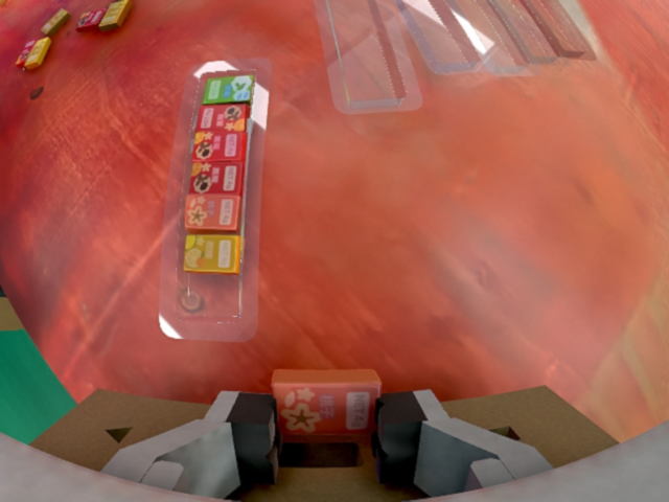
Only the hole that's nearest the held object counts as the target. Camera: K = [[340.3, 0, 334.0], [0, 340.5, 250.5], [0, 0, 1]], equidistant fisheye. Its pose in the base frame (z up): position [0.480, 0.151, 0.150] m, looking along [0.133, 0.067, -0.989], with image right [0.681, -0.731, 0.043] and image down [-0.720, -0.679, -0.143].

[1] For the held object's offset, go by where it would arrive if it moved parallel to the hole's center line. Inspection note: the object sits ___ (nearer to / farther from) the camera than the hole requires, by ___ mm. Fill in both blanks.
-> Nearer to, 1.2 mm
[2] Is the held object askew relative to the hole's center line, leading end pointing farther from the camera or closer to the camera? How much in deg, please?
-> 6° farther
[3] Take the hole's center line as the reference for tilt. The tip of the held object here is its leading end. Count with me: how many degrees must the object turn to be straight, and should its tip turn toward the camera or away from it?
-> 6 degrees, toward the camera.
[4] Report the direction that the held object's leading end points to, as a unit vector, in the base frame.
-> [-0.68, -0.65, -0.33]
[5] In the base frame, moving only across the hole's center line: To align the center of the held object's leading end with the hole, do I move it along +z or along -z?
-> -z
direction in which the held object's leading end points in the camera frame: [0.00, 0.98, 0.19]
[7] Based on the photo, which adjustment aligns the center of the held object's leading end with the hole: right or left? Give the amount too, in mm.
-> 5.6 mm left
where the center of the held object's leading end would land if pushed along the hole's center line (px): x=326, y=457
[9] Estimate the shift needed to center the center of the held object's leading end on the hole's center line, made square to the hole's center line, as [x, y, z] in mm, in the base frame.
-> [-3.7, 4.2, -1.1]
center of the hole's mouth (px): x=306, y=454
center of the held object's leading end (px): x=326, y=430
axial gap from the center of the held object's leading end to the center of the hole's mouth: 9.5 mm
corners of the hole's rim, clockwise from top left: x=255, y=441, x=360, y=441, x=364, y=466, x=247, y=465
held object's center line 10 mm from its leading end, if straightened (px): x=325, y=399
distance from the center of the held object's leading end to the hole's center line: 5.7 mm
